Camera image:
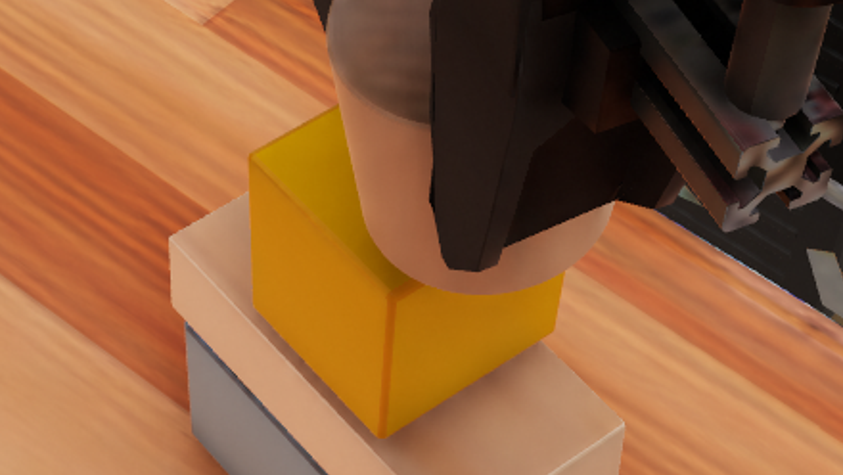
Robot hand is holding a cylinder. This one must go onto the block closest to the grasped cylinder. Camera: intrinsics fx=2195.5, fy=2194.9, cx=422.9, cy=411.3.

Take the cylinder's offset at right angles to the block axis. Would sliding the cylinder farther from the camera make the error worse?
No

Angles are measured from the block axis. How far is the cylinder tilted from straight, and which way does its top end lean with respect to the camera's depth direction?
5 degrees, top end toward the camera

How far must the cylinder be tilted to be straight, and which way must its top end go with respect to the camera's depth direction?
5 degrees, top end away from the camera

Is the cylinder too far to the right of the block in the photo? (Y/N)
Y

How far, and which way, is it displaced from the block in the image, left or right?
8.9 mm right

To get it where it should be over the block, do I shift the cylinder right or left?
left

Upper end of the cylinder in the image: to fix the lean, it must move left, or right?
right

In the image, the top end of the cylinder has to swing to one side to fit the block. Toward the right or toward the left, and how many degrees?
Toward the right, 8°
